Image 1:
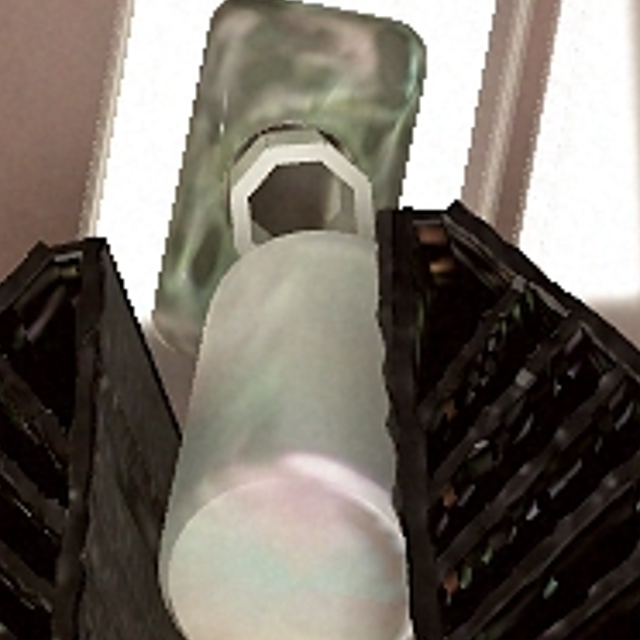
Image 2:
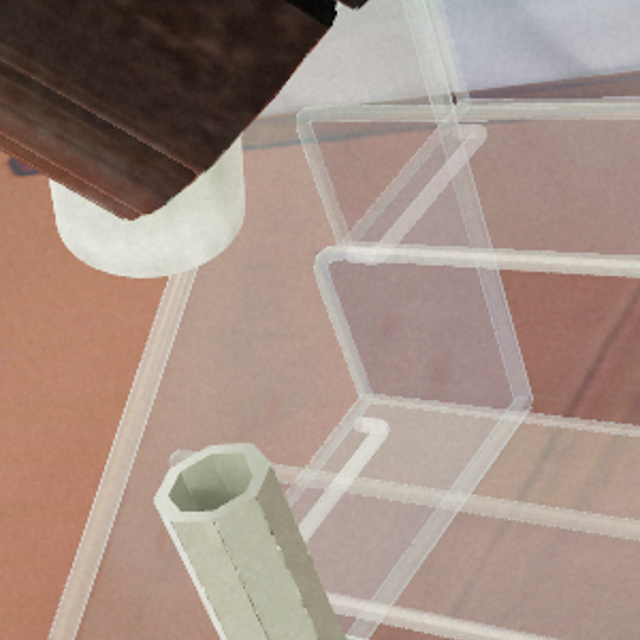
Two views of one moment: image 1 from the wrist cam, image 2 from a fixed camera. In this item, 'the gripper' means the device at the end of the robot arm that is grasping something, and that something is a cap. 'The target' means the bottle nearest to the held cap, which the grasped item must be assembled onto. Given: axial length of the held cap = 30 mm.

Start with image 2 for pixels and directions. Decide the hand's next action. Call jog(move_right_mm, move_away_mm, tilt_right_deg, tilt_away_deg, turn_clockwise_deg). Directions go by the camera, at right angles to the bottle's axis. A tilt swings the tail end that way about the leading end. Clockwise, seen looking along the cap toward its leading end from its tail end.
jog(-4.9, 3.6, -13, 18, 0)
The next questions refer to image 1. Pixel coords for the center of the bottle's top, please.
(302, 214)
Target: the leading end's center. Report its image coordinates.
(323, 336)
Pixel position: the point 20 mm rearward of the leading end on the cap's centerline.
(304, 492)
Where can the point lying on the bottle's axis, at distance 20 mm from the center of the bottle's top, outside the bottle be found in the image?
(312, 235)
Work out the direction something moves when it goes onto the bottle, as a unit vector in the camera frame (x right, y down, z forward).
[0.00, -0.04, 1.00]
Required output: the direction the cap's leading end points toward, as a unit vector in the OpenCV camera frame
[0.10, -0.39, 0.91]
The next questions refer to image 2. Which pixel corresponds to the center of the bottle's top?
(211, 481)
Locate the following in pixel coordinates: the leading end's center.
(150, 210)
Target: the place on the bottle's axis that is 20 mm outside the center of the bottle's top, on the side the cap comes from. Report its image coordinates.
(136, 316)
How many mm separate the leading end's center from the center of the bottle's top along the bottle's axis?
30.7 mm
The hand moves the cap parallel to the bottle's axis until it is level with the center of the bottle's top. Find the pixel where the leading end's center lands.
(266, 480)
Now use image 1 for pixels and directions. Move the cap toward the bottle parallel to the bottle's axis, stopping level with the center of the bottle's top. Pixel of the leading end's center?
(306, 289)
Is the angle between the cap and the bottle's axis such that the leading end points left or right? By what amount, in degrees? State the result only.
6° right
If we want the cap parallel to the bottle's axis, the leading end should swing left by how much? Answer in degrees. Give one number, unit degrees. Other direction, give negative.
6
